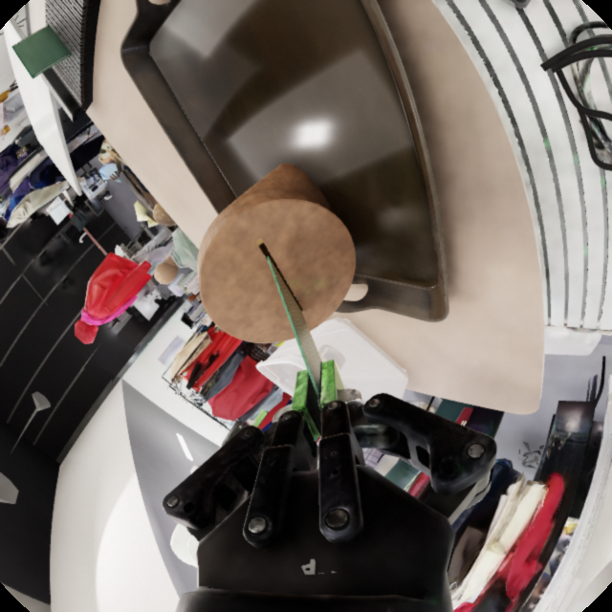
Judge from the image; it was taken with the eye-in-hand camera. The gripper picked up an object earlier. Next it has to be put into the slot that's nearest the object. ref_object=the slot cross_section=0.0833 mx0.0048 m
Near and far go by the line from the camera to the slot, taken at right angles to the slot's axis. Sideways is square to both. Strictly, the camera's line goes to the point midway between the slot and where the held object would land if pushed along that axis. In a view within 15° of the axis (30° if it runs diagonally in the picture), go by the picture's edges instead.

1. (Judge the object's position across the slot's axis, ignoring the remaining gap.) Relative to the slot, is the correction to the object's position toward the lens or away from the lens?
Toward the lens
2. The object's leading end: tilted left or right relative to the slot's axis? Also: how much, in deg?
Right, 7°
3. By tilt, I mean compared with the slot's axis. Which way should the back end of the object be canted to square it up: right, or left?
It should be canted right.
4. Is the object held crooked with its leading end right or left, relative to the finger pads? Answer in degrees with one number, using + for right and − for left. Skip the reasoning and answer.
-10
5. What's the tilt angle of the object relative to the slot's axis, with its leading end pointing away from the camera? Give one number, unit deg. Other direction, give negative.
-10
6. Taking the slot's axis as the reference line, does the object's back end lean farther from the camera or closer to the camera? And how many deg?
Farther, 10°
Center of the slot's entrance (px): (282, 280)
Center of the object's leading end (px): (286, 287)
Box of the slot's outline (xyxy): [258, 242, 303, 312]
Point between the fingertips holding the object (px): (321, 380)
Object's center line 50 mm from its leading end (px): (303, 332)
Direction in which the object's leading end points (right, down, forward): [-0.31, -0.72, 0.62]
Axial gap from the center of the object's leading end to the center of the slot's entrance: 7.0 mm
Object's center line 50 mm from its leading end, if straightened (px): (306, 322)
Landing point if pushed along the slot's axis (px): (283, 283)
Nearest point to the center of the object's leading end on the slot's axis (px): (285, 284)
